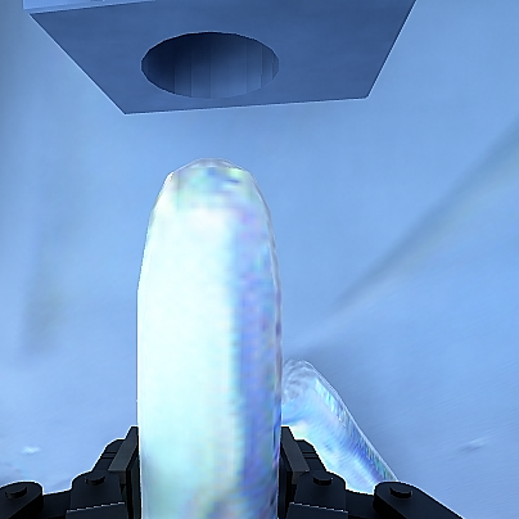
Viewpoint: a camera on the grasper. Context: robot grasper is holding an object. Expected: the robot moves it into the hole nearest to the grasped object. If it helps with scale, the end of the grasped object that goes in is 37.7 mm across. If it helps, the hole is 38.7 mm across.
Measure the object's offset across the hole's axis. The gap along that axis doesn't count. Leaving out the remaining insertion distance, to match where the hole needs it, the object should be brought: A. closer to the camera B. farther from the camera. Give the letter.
B
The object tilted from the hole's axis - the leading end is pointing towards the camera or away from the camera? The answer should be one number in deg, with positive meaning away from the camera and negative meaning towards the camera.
1
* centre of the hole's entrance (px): (210, 70)
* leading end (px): (211, 163)
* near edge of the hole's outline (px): (210, 31)
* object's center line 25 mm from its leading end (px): (211, 254)
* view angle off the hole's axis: 67°
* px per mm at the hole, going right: 3.5
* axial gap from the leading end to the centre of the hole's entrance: 26.0 mm
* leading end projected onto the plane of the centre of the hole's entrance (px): (210, 59)
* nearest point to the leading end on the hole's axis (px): (211, 169)
